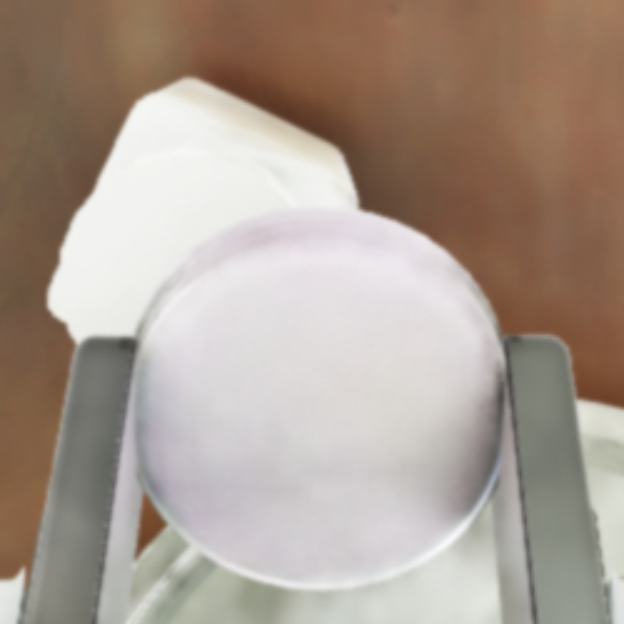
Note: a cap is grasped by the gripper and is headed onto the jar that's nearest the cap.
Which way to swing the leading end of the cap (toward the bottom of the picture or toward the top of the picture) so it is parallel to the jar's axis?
down

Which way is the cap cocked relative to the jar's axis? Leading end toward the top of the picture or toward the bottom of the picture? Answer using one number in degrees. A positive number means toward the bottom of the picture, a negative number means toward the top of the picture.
-8

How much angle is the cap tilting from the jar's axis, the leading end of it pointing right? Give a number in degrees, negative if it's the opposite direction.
0

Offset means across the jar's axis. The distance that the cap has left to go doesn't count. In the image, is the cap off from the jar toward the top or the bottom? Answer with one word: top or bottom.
bottom

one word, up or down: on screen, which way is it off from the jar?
down
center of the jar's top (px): (187, 282)
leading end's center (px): (318, 384)
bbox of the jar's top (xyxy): [58, 154, 315, 406]
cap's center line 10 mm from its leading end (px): (319, 422)
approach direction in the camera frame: [-0.02, -0.13, 0.99]
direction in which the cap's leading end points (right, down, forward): [-0.02, -0.27, 0.96]

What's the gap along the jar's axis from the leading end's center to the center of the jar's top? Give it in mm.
Can't tell exactly when looking along the axis: roughly 38 to 58 mm. A look from the side would settle it.
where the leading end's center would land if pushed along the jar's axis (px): (314, 307)
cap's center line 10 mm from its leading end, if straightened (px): (319, 410)
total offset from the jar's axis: 19.5 mm
